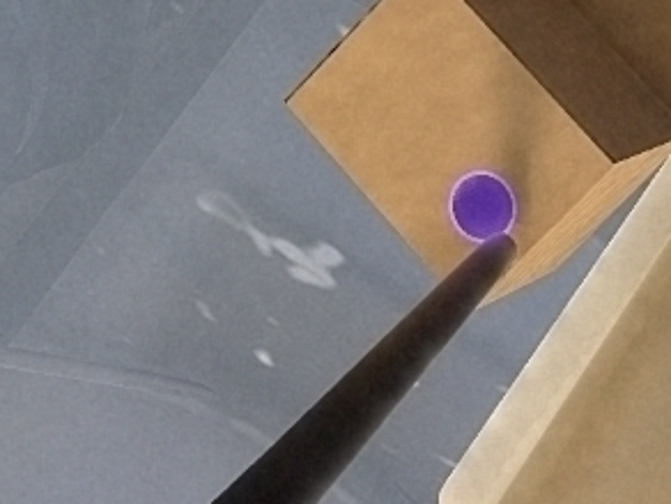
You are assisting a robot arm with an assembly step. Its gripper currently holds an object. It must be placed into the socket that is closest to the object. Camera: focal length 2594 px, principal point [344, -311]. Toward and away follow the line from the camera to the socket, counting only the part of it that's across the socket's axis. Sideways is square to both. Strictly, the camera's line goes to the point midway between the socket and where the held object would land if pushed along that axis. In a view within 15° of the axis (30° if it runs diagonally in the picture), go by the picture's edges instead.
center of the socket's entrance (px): [482, 206]
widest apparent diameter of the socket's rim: 65 px
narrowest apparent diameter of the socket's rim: 59 px
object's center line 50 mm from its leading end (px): [373, 387]
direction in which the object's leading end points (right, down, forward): [0.28, -0.03, 0.96]
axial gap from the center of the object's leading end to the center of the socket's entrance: 3 mm
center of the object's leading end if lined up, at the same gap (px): [473, 210]
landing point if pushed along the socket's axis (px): [510, 243]
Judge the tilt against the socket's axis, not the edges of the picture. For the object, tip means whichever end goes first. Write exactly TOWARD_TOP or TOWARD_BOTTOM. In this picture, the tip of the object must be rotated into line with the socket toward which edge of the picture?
TOWARD_BOTTOM
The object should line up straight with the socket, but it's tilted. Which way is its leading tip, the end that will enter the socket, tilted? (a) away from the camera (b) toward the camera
a
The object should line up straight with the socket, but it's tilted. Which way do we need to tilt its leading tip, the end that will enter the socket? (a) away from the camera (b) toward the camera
b
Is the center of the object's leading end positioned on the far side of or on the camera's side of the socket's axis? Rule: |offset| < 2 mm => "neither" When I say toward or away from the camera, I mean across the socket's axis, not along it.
neither
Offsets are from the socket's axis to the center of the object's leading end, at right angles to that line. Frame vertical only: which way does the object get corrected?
Toward the top
